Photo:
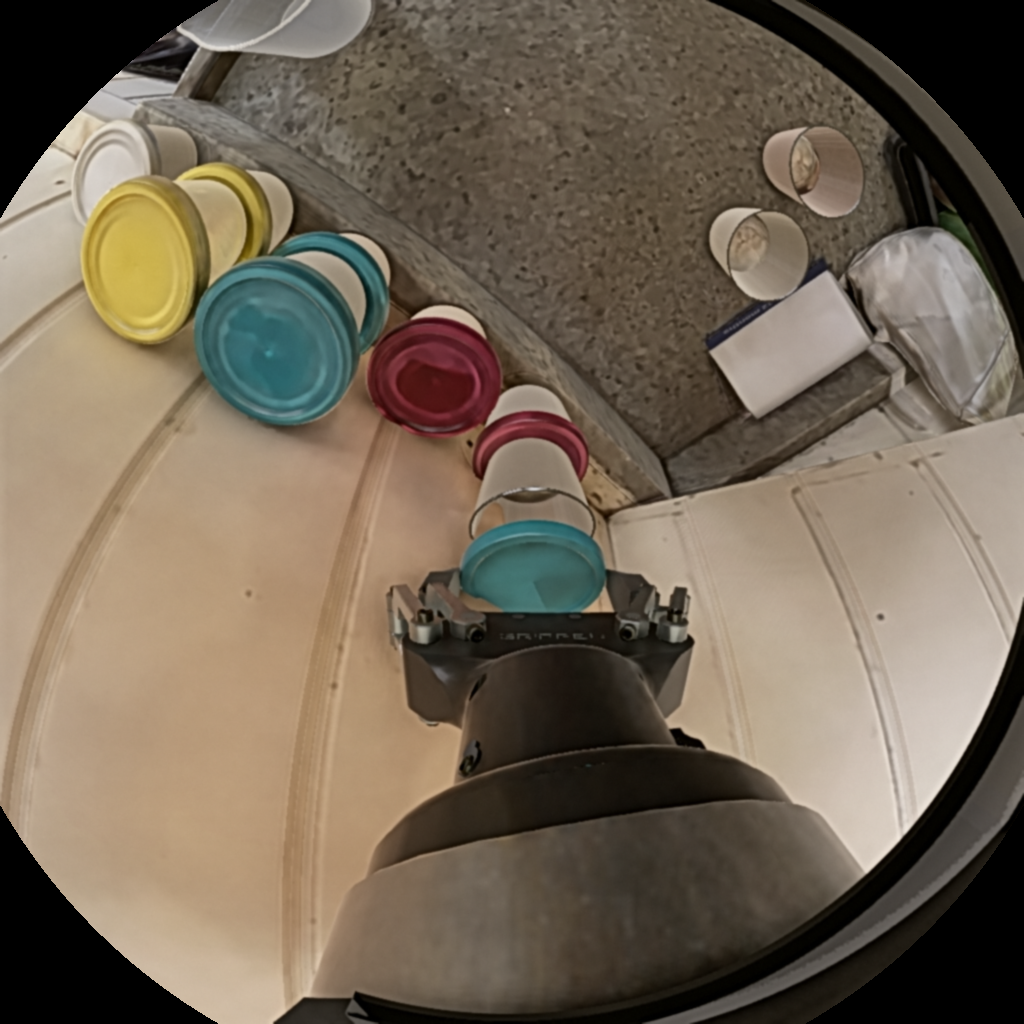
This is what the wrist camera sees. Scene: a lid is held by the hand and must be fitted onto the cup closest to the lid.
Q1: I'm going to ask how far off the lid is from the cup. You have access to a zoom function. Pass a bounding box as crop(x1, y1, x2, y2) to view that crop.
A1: crop(420, 440, 680, 700)
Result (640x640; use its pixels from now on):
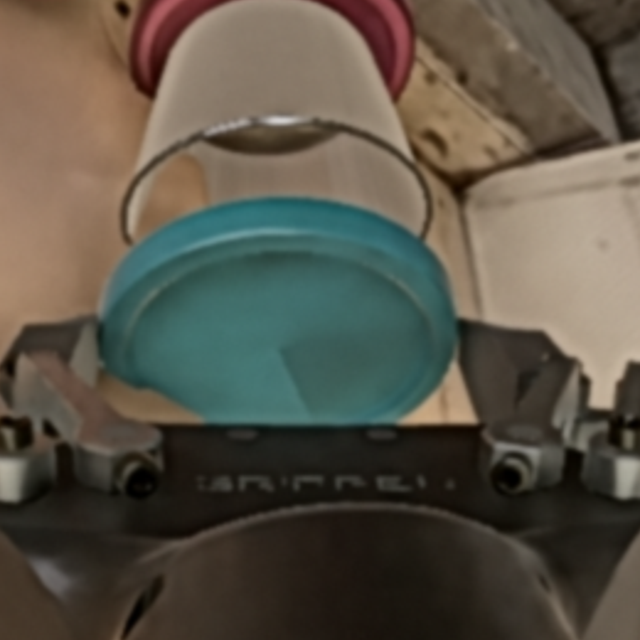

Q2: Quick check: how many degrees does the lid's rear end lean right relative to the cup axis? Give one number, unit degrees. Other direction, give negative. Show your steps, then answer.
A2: Leading end at x=278, y=328
10 mm back along its center line: x=279, y=363
If it were straight, that would be at x=279, y=366
The difference has a component of 0.1 px left
At about 4.55 px/mm, that's 0.1 / 4.55 = 0.0 mm
Its rear end leans asin(0.0 / 10) = 0° that way
Answer: 0

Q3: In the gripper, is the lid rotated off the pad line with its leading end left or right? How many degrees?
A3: 0°

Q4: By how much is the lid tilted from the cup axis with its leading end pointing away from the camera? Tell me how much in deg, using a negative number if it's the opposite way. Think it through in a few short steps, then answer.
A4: Leading end at x=278, y=328
10 mm back along its center line: x=279, y=363
If it were straight, that would be at x=279, y=366
The difference has a component of 3.2 px toward the camera
At about 2.21 px/mm, that's 3.2 / 2.21 = 1.4 mm
Its rear end leans asin(1.4 / 10) = 8° that way, so its leading end points away from the camera
Answer: +8
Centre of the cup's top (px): x=277, y=228
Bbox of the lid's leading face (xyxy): [97, 197, 456, 427]
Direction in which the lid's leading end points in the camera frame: [0.00, -0.67, 0.75]
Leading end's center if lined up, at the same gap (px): x=282, y=329
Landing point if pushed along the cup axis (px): x=273, y=227
